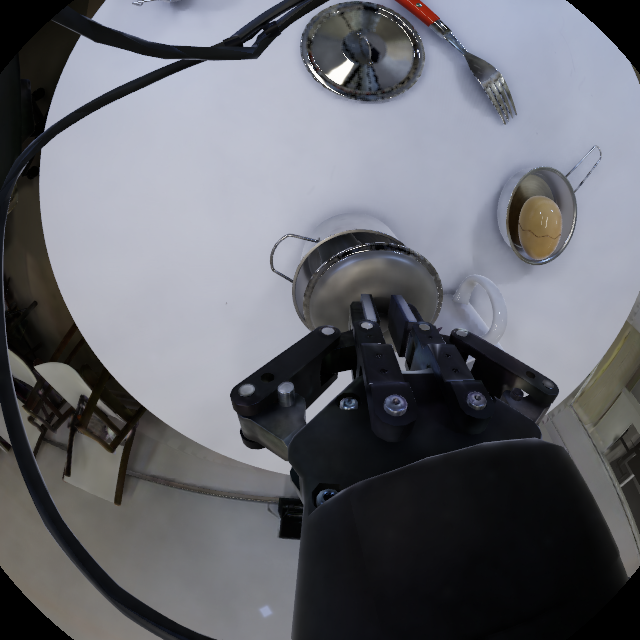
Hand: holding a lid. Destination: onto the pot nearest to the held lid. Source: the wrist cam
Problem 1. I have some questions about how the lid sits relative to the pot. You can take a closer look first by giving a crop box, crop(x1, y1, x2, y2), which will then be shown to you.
crop(230, 170, 540, 480)
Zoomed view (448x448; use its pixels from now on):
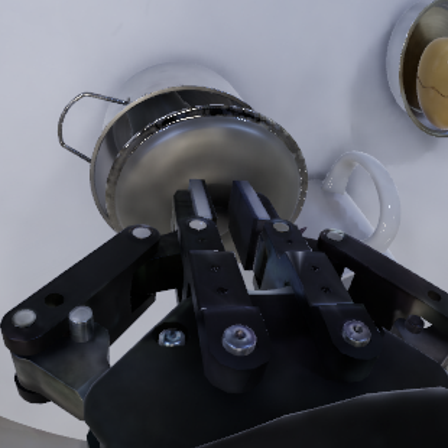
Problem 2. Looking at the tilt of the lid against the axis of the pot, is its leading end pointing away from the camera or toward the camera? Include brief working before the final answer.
Leading end at (209, 199)
10 mm back along its center line: (212, 213)
If it were straight, that would be at (212, 211)
The difference has a component of 2.0 px away from the camera
At about 1.86 px/mm, that's 2.0 / 1.86 = 1.1 mm
Its tail end leans asin(1.1 / 10) = 6° that way, so its leading end points toward the camera
=> toward
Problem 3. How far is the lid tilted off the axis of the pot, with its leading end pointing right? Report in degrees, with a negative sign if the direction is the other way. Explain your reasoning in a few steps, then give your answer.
Leading end at (209, 199)
10 mm back along its center line: (212, 213)
If it were straight, that would be at (212, 211)
The difference has a component of 0.9 px left
At about 2.24 px/mm, that's 0.9 / 2.24 = 0.4 mm
Its tail end leans asin(0.4 / 10) = 2° that way, so its leading end points right
=> 2
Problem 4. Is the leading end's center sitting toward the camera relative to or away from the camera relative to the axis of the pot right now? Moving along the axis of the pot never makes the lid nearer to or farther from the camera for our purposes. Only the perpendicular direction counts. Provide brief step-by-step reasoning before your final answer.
Leading end at (209, 199), pot at (186, 180)
Gap along the axis ≈ 13.2 mm
Pushed straight on, it lands at (205, 185)
Its miss has a component of 9.4 px away from the camera
Scale that way ≈ 1.78 px/mm
Offset = 9.4 / 1.78 = 5.3 mm
=> away
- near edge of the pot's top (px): (161, 88)
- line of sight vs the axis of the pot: 29 degrees
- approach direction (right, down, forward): [0.02, -0.55, 0.83]
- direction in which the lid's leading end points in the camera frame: [0.03, -0.64, 0.76]
